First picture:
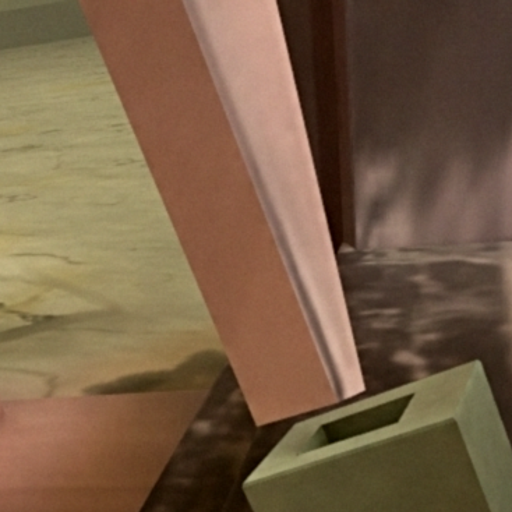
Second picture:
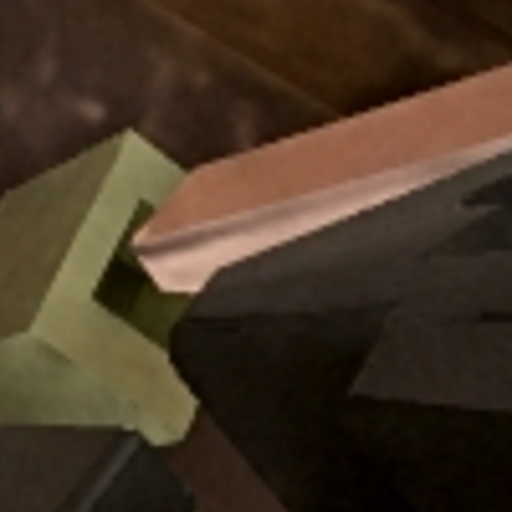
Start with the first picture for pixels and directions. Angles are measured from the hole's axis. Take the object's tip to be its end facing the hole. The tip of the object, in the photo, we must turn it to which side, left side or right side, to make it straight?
right

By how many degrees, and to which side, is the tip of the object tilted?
6° to the left

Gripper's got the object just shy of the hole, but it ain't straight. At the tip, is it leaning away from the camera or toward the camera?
Toward

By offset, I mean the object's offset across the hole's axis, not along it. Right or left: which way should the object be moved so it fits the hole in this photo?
right

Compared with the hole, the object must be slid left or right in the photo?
Right

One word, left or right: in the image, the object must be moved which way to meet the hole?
right
